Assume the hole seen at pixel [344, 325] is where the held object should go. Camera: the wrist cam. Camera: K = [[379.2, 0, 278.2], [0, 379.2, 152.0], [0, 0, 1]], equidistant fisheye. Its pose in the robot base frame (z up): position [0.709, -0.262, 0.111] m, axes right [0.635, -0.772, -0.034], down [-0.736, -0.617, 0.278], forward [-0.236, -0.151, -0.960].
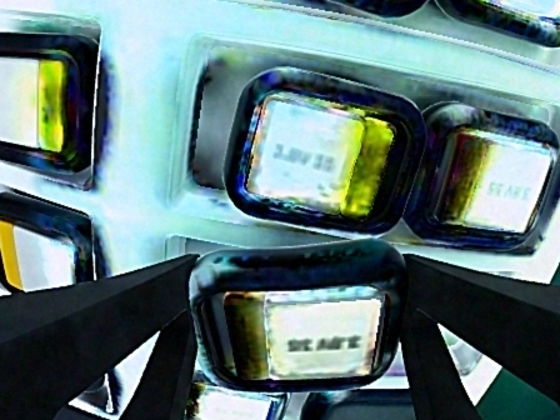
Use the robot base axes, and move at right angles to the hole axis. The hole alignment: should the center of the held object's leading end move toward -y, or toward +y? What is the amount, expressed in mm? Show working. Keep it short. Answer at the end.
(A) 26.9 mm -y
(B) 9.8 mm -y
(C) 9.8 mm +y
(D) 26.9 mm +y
Move to the right ≈ 13.0 mm, along [0.73, -0.68, 0.00]
Move away from the viewer ≈ 24.8 mm, along [-0.68, -0.73, 0.00]
y: 13.0 × -0.68 + 24.8 × -0.73 = -26.9 mm
Final answer: A

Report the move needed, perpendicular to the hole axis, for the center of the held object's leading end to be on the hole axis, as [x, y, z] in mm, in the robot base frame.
[-7.4, -27.0, 0.0]

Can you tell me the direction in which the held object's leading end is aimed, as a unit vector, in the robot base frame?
[0.00, 0.01, -1.00]

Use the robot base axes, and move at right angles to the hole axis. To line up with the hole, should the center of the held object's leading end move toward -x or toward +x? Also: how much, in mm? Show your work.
Move to the right ≈ 13.0 mm, along [0.73, -0.68, 0.00]
Move away from the viewer ≈ 24.8 mm, along [-0.68, -0.73, 0.00]
x: 13.0 × 0.73 + 24.8 × -0.68 = -7.4 mm
Final answer: -x, 7.4 mm

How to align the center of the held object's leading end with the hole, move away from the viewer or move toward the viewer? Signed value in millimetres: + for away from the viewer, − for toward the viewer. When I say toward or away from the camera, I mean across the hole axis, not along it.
24.8

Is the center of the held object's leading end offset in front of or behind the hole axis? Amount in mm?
In front, 24.8 mm

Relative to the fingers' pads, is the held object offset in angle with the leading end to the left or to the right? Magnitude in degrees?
0 deg

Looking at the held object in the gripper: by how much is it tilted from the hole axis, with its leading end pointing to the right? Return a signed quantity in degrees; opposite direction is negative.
-1

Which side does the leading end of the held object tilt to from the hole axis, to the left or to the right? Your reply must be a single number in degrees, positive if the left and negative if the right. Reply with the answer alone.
1

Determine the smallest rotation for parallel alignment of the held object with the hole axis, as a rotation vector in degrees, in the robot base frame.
[-1, 0, 0]

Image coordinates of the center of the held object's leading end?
(295, 304)

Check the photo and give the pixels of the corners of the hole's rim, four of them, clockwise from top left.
(159, 232), (525, 271), (471, 374), (162, 350)

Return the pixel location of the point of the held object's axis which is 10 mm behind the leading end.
(295, 332)

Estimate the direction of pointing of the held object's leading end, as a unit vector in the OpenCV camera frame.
[0.02, -0.28, 0.96]

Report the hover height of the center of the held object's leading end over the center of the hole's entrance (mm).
17.0 mm

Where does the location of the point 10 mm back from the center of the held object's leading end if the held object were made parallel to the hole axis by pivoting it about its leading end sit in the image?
(295, 331)

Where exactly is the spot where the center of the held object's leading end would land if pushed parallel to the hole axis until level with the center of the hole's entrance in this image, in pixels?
(295, 267)
